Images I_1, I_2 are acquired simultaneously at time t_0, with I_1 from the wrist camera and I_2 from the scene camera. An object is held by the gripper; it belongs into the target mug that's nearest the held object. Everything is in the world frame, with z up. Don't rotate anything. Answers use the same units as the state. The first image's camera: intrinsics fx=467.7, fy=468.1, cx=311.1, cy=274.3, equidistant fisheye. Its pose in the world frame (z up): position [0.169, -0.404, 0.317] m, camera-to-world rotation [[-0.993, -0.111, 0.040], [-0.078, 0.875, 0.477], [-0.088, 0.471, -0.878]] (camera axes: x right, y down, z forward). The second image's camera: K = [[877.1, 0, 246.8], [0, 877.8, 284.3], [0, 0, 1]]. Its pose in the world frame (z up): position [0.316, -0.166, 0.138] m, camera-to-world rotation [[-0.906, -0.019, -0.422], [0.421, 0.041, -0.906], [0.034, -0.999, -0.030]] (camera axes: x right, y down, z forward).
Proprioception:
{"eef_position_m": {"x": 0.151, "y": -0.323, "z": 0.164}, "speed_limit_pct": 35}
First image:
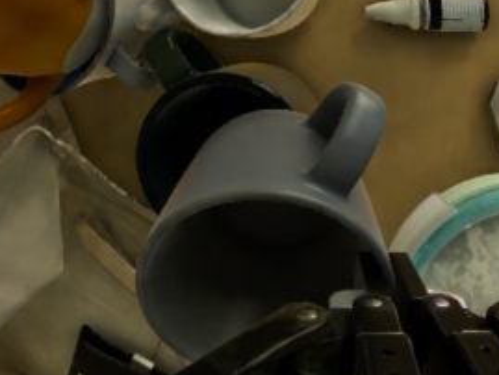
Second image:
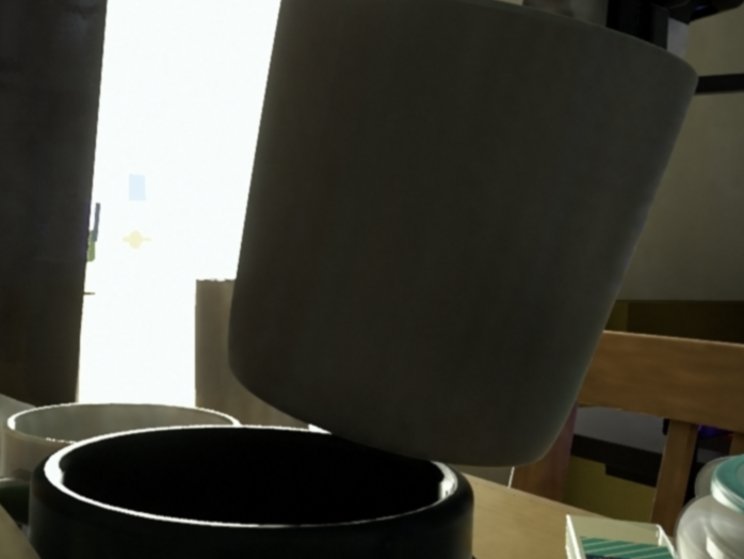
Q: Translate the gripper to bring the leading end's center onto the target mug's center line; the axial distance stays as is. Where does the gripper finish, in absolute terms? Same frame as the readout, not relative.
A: {"x": 0.184, "y": -0.325, "z": 0.164}

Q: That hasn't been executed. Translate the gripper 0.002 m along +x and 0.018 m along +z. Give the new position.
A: {"x": 0.153, "y": -0.323, "z": 0.182}
